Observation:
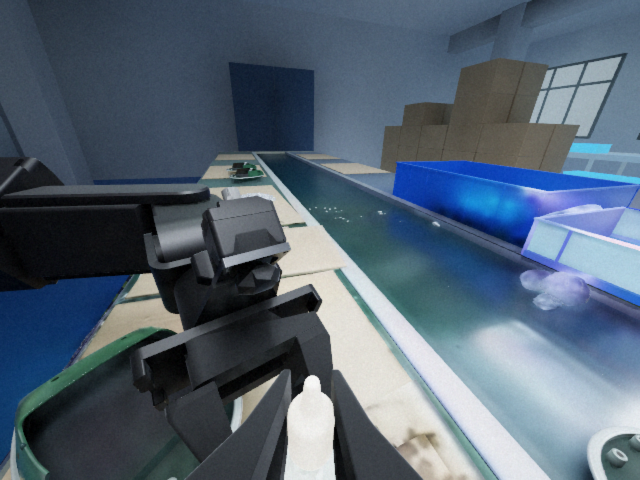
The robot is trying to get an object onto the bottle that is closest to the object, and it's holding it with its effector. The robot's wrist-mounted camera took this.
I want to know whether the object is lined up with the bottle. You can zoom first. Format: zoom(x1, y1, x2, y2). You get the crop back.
zoom(220, 330, 370, 480)
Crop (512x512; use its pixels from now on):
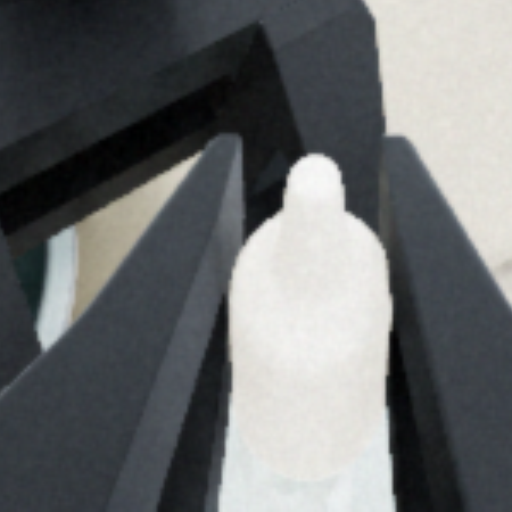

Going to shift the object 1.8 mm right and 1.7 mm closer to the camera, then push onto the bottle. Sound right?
Not yet. That move goes the wrong way. Shift the object 1.8 mm left and 1.7 mm closer to the camera. Then slide it straight on.

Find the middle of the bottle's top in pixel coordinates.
x=293, y=436

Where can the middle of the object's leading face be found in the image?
x=309, y=379

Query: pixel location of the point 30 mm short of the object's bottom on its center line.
x=305, y=210

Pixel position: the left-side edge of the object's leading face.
x=231, y=383

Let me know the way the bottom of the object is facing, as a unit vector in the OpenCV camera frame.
[0.00, 0.90, 0.44]

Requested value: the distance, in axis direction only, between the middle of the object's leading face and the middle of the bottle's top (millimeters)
7.5 mm

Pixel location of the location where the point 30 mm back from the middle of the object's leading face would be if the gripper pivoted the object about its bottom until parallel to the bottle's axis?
x=310, y=200

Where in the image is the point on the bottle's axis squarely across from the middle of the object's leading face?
x=293, y=399

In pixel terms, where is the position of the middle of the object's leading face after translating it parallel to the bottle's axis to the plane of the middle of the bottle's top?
x=309, y=417
